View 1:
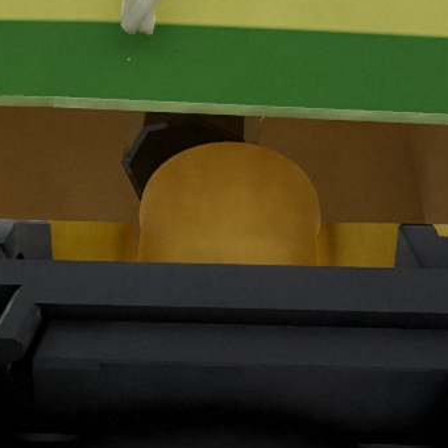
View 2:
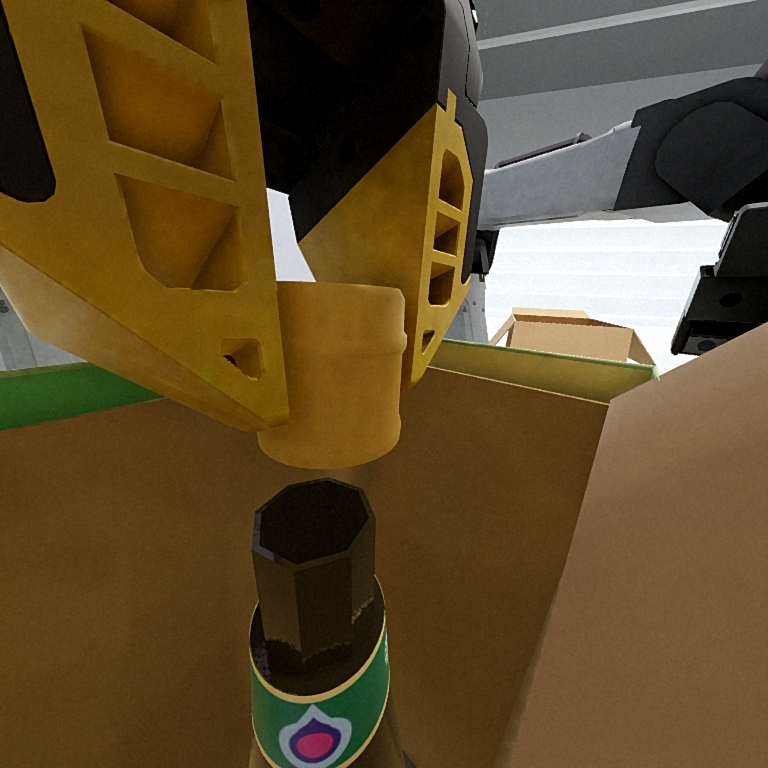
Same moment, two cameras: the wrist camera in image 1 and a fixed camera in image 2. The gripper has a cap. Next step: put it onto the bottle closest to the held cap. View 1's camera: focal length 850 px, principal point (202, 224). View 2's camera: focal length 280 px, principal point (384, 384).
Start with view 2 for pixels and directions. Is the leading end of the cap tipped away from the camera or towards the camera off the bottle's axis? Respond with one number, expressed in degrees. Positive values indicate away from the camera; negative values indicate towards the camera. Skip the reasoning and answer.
-1

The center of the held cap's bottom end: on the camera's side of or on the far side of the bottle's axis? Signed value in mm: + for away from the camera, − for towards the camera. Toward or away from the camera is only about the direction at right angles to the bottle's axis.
9
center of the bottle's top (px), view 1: (189, 170)
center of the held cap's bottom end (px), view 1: (229, 211)
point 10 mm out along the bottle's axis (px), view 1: (186, 203)
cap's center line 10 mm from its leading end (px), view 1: (228, 249)
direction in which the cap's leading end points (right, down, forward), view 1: [0.04, -0.69, 0.73]
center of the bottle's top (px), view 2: (315, 514)
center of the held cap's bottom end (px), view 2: (332, 430)
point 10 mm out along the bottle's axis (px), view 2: (313, 477)
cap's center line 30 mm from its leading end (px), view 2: (330, 305)
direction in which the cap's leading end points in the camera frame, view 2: [-0.04, 0.96, 0.29]
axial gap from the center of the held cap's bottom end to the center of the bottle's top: 17 mm
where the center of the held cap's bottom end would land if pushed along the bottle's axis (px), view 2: (333, 487)
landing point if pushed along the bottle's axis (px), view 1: (233, 155)

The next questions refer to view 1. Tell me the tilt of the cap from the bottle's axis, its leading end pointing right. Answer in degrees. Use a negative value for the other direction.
-1

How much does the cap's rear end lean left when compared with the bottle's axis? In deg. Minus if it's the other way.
-1
